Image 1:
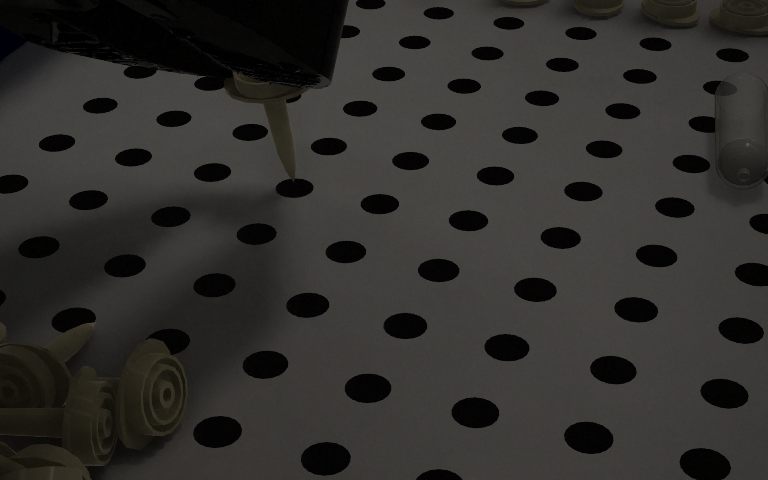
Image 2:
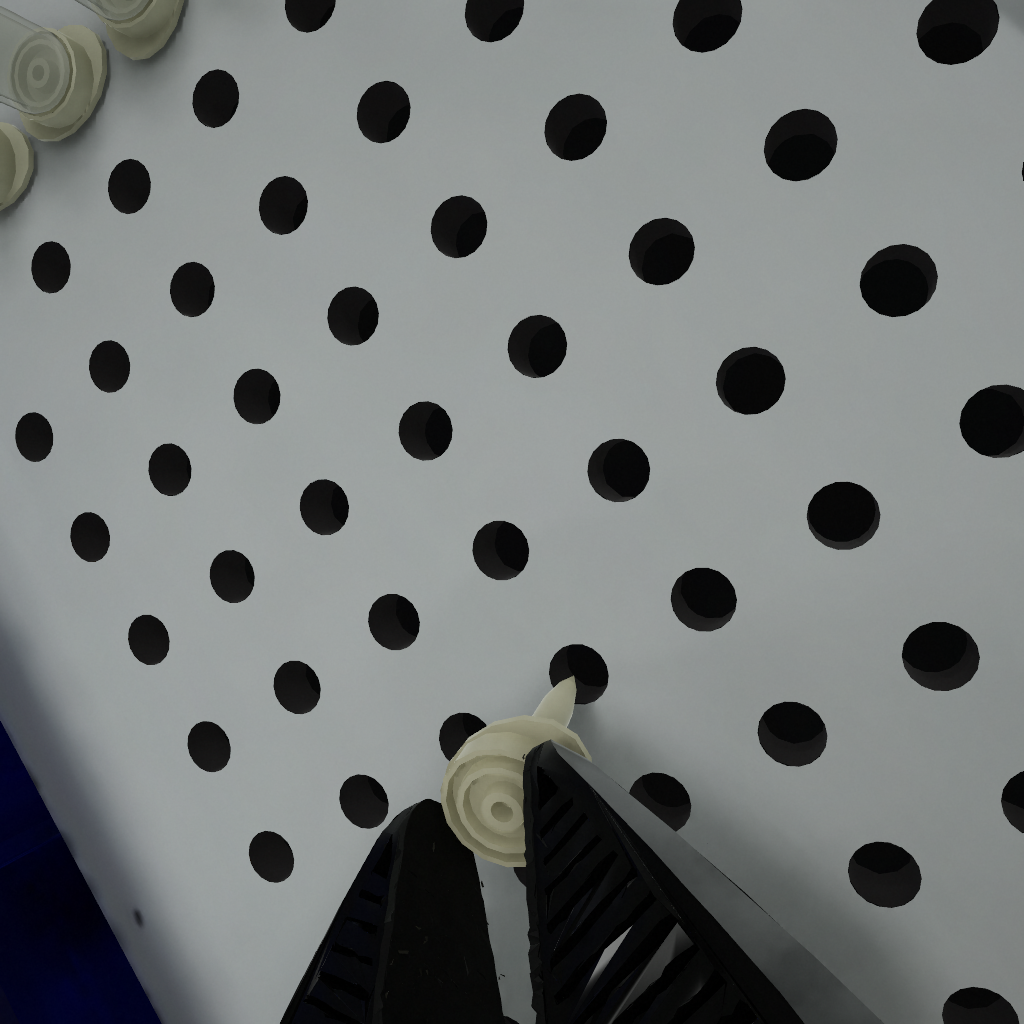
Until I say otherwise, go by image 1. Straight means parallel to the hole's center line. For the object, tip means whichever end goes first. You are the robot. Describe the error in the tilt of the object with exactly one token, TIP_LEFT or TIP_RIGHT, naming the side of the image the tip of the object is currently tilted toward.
TIP_RIGHT
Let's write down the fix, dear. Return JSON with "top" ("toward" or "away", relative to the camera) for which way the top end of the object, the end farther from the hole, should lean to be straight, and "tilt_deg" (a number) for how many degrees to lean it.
{"top": "away", "tilt_deg": 7}
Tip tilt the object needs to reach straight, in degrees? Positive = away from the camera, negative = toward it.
-7°
